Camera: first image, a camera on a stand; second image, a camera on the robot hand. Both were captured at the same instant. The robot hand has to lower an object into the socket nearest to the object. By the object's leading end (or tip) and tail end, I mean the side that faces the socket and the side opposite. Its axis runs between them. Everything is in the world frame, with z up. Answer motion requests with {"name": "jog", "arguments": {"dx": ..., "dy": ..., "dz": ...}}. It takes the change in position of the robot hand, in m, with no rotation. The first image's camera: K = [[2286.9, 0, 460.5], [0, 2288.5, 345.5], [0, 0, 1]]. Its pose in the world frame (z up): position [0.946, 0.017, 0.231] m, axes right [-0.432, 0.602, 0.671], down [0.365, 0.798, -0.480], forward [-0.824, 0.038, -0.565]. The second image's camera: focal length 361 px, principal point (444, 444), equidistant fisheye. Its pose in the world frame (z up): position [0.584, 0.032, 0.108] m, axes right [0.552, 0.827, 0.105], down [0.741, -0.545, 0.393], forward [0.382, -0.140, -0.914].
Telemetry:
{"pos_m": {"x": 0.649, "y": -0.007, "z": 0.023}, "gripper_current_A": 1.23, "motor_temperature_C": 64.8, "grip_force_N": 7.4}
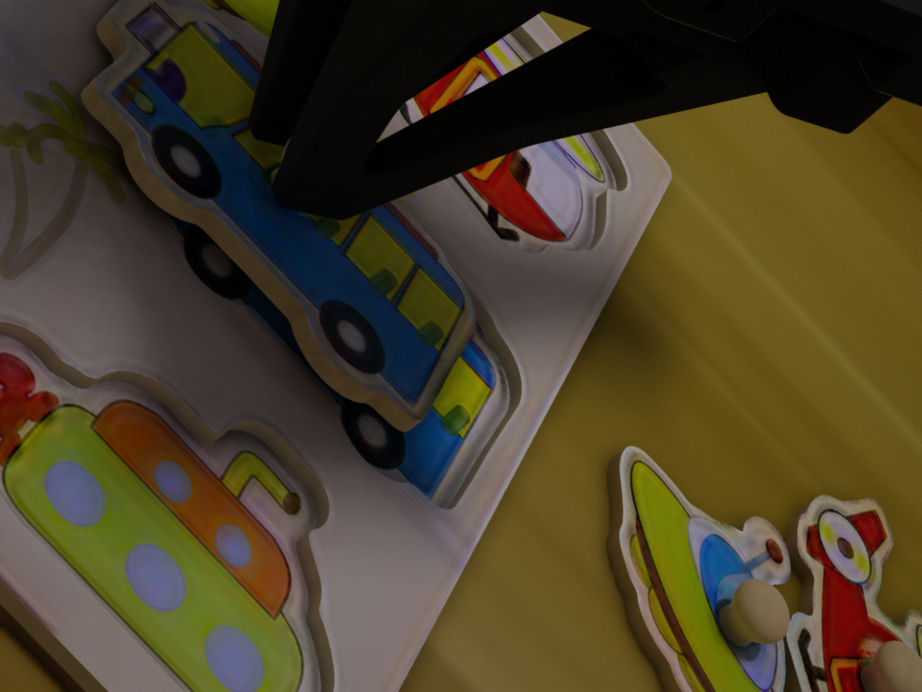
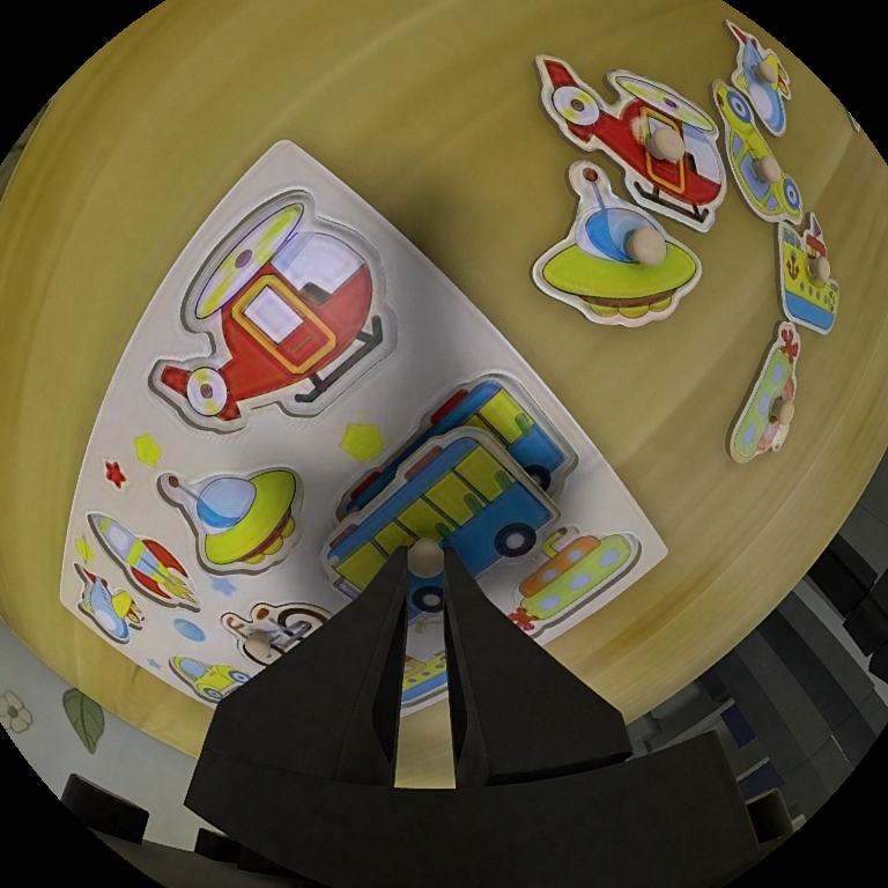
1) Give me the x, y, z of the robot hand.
{"x": 0.649, "y": -0.007, "z": 0.023}
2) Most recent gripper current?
1.23 A
